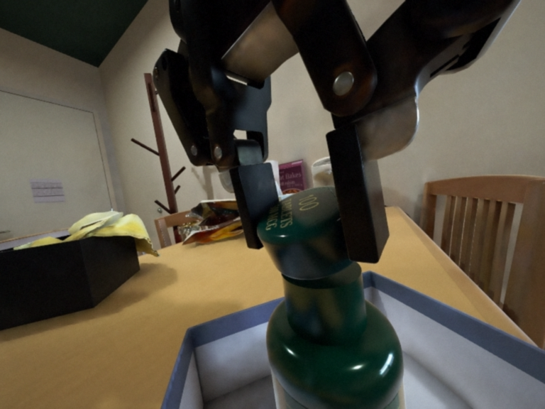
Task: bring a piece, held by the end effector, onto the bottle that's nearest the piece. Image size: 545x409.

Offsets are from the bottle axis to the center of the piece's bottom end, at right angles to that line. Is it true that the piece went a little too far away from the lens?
Yes
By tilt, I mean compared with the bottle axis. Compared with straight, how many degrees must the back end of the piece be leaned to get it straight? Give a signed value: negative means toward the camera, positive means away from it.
+19.7°
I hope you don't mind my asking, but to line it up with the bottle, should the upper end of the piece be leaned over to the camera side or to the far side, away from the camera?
Far side
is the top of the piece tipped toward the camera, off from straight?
yes
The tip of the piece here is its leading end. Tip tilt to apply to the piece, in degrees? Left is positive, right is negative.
+12.2°
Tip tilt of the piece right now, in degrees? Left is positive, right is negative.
-12.2°
